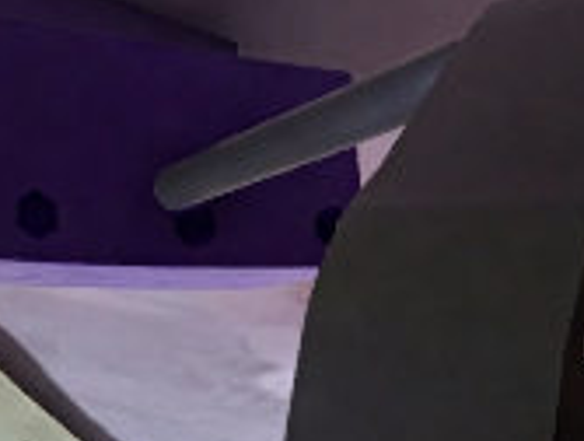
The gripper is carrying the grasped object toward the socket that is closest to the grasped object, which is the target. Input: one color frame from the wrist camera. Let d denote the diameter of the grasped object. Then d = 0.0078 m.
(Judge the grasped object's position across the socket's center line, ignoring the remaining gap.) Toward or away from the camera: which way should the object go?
Away from the camera

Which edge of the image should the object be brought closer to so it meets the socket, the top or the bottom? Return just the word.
bottom

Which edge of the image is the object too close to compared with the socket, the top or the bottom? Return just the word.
top

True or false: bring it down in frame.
True
